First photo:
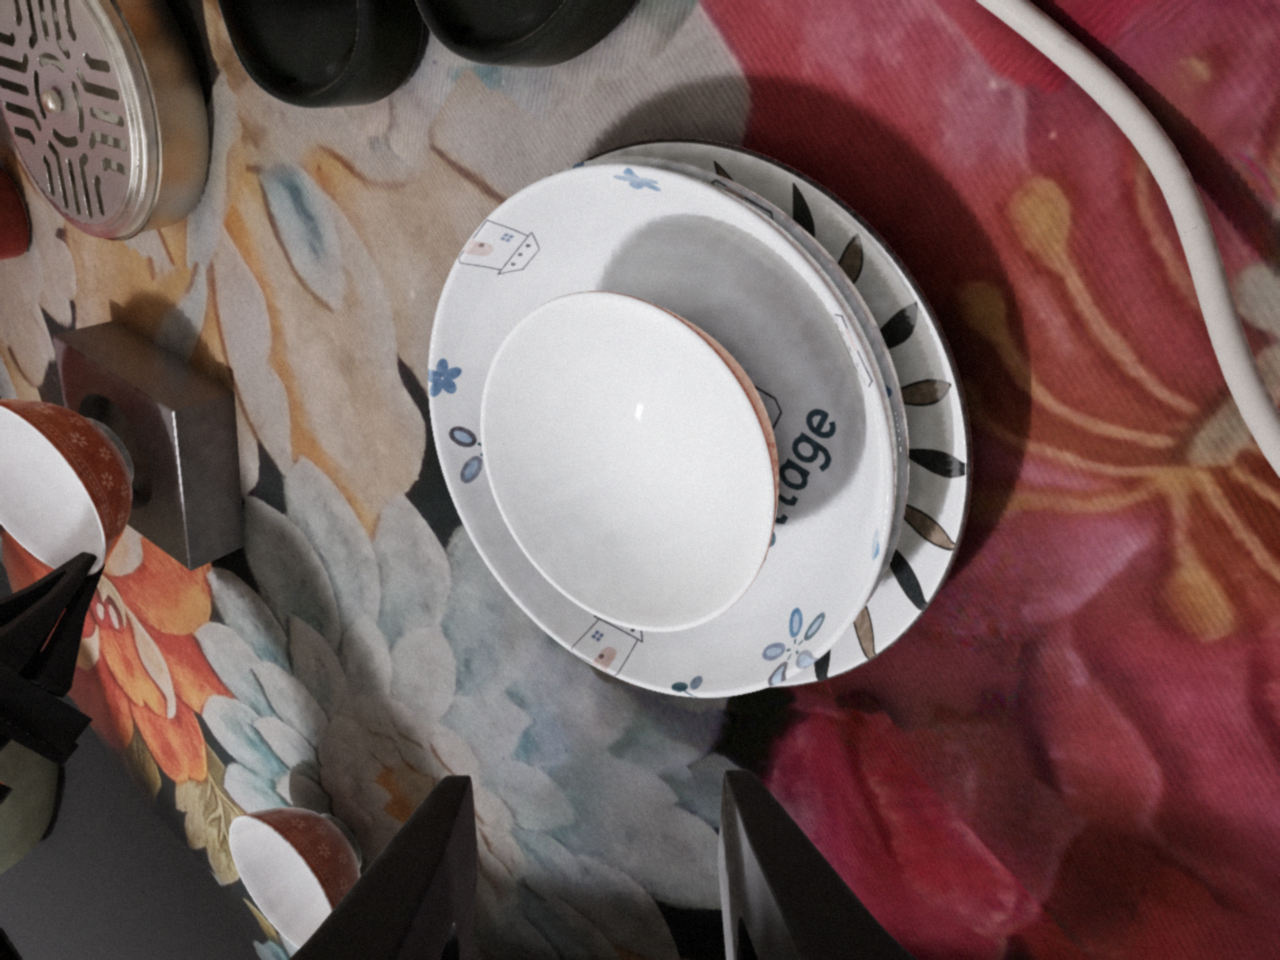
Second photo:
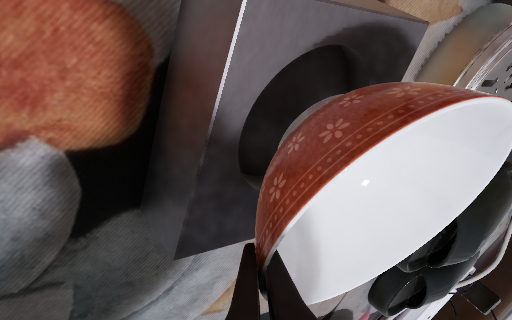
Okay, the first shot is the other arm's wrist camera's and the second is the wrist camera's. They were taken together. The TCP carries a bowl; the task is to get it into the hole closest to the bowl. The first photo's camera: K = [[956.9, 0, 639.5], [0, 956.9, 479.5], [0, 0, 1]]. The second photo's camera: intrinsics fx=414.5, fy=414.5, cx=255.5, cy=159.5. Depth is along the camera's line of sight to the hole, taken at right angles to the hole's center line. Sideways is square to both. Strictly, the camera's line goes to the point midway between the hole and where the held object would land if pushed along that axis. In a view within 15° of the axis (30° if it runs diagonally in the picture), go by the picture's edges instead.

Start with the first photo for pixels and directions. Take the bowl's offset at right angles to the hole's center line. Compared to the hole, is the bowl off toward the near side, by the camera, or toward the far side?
Toward the near side, 4 mm.

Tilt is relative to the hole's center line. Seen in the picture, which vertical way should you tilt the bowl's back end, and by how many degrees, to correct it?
Up, 8.9°

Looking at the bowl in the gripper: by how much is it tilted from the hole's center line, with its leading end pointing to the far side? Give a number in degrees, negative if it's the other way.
+5.0

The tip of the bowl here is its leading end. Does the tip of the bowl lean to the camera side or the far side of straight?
It leans to the far side, by 5.0°.

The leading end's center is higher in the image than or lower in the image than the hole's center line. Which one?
higher

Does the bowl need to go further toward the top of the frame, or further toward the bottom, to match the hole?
Further toward the bottom
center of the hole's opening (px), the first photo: (114, 452)
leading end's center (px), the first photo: (105, 452)
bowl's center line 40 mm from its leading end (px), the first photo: (43, 485)
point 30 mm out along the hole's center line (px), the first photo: (63, 470)
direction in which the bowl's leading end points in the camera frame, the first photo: [0.44, -0.48, 0.76]
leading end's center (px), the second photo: (321, 136)
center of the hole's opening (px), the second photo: (308, 125)
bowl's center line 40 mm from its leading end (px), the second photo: (378, 203)
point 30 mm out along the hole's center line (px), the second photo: (357, 162)
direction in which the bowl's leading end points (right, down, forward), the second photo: [-0.45, -0.68, 0.58]
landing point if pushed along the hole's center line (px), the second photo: (312, 128)
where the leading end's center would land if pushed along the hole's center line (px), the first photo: (115, 448)
